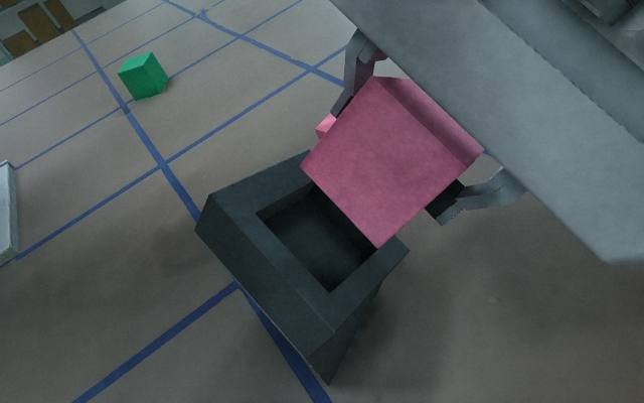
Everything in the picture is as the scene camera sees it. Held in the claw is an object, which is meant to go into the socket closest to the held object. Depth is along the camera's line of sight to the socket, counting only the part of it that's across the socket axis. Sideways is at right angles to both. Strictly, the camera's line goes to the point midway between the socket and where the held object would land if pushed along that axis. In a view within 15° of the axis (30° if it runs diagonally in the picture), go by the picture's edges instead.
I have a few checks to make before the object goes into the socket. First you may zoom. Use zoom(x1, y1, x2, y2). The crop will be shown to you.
zoom(260, 113, 550, 403)
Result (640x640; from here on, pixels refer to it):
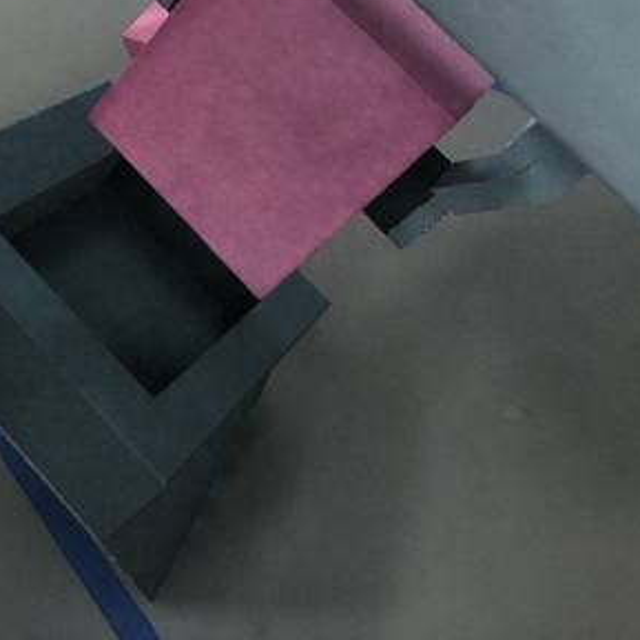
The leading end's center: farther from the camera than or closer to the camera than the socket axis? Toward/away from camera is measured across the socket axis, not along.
farther
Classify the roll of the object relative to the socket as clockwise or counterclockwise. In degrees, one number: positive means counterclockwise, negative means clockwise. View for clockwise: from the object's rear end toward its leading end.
0
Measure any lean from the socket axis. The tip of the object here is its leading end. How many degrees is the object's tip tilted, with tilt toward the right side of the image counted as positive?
-3°
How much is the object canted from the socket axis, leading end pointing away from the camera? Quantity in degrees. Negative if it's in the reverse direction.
-12
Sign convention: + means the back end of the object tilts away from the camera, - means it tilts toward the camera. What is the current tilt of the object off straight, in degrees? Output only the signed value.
+12
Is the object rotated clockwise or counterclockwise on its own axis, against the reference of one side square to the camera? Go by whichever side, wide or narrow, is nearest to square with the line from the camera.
clockwise
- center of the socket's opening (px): [141, 257]
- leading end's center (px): [220, 180]
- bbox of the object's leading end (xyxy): [84, 84, 334, 305]
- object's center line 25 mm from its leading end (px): [285, 111]
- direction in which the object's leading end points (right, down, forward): [-0.57, 0.65, 0.50]
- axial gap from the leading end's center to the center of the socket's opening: 34.5 mm
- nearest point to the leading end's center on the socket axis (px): [203, 180]
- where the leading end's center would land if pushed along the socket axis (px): [158, 256]
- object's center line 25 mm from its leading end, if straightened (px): [274, 115]
